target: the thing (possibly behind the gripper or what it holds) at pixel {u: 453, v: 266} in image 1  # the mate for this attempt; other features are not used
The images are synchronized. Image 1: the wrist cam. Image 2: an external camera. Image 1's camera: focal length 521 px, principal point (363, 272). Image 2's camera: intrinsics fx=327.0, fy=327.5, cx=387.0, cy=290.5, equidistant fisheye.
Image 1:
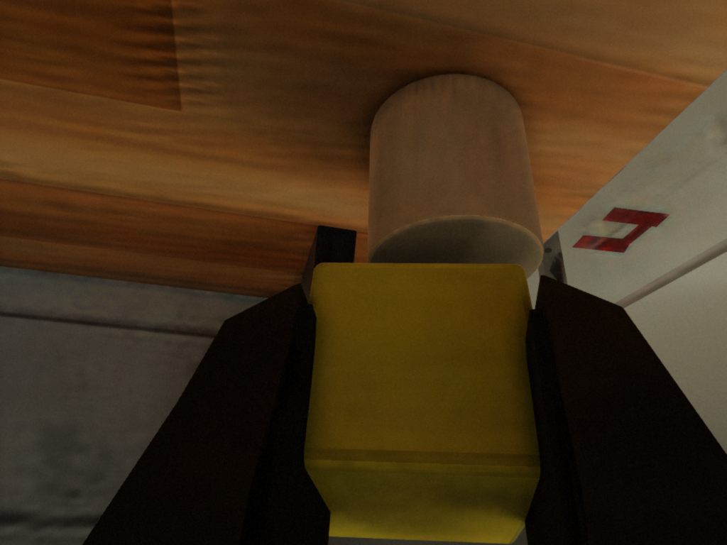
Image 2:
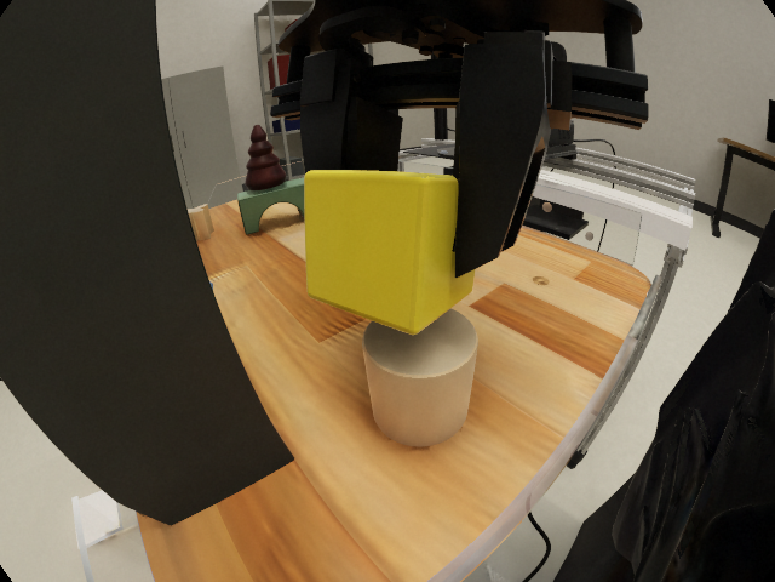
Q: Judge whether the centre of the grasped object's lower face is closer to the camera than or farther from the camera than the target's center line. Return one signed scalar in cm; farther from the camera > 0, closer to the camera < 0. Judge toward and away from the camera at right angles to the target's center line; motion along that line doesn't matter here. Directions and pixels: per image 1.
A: +0.02
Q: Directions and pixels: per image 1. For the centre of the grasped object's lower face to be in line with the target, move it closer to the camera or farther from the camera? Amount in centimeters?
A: Closer, 0.02 cm
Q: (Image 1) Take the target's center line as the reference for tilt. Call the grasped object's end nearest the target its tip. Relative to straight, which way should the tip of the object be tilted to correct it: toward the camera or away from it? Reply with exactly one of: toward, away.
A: toward
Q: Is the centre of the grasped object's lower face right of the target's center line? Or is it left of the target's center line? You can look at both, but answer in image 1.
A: Left
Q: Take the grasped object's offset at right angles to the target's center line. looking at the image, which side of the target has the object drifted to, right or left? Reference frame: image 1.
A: left
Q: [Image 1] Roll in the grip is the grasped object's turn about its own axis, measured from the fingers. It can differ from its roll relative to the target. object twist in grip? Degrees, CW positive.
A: +4.9°
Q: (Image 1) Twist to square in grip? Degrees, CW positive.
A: -4.9°
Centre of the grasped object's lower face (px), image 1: (415, 321)
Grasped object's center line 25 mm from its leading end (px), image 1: (417, 480)
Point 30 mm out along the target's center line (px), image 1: (466, 455)
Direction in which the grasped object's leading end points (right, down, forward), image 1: [0.05, -0.76, 0.65]
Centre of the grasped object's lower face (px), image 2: (393, 296)
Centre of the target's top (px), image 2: (419, 333)
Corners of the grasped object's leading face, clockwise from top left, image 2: (305, 298), (381, 269), (473, 293), (414, 339)
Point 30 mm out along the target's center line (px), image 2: (417, 215)
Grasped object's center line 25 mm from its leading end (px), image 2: (399, 188)
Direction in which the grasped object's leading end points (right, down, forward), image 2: [-0.04, 0.93, 0.36]
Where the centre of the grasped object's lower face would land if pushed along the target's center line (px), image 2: (395, 327)
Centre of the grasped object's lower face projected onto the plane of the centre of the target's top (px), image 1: (413, 269)
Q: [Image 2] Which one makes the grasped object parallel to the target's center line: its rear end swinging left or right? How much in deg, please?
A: Left, 6.0°
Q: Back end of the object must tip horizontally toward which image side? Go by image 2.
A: Left
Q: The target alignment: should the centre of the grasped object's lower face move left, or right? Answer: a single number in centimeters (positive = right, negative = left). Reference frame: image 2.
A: +0.59
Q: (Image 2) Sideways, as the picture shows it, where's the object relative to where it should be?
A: Too far left
